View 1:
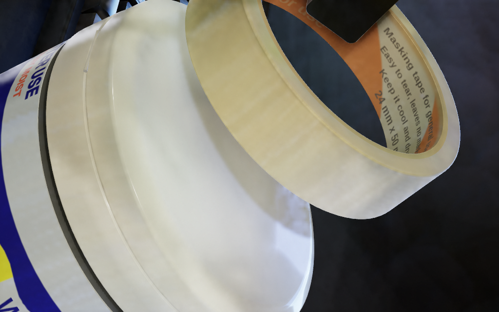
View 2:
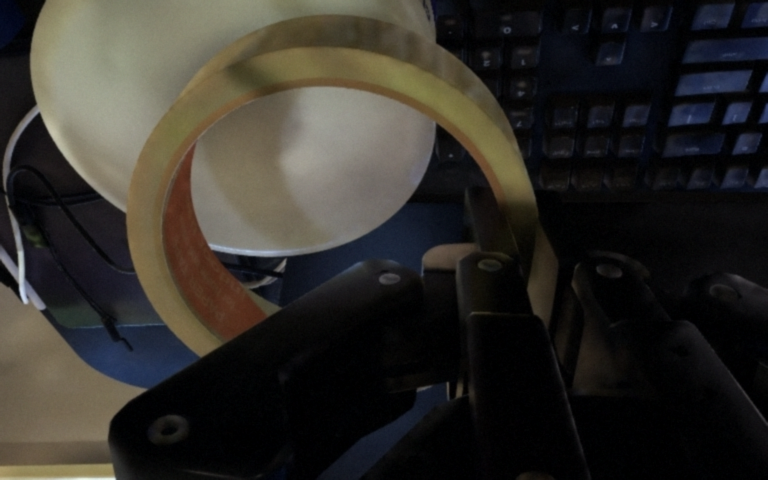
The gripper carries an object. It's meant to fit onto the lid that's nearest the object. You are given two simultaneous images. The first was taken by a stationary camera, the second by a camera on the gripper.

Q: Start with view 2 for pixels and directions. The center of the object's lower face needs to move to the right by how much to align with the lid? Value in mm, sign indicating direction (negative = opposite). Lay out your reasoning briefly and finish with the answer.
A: Leading end at (341,199), lid at (234,136)
Gap along the axis ≈ 14.9 mm
Pushed straight on, it lands at (346,161)
Its miss has a component of 114.5 px to the right
Scale that way ≈ 3.79 px/mm
Offset = 114.5 / 3.79 = 30.2 mm
Answer: -30.2
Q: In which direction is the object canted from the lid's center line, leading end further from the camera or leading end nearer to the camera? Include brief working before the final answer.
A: If it were straight, the object would be seen about 45° from end-on
It's seen about 28° from end-on
Its tail end leans 45 - 28 = 17° nearer to the camera, so its leading end points further from the camera
Answer: Further
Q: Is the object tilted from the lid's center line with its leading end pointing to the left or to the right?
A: Right
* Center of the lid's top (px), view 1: (235,152)
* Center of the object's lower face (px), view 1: (299,93)
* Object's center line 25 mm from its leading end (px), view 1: (354,47)
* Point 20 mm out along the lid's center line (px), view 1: (290,129)
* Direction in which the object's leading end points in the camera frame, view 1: [-0.64, 0.54, 0.55]
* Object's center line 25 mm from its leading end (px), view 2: (333,251)
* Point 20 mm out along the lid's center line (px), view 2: (219,189)
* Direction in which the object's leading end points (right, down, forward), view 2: [0.03, -0.52, 0.86]
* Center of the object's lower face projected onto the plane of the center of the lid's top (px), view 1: (260,110)
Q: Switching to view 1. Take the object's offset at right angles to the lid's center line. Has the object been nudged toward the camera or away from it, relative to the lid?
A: Away from it
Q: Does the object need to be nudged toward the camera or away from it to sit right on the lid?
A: Toward it
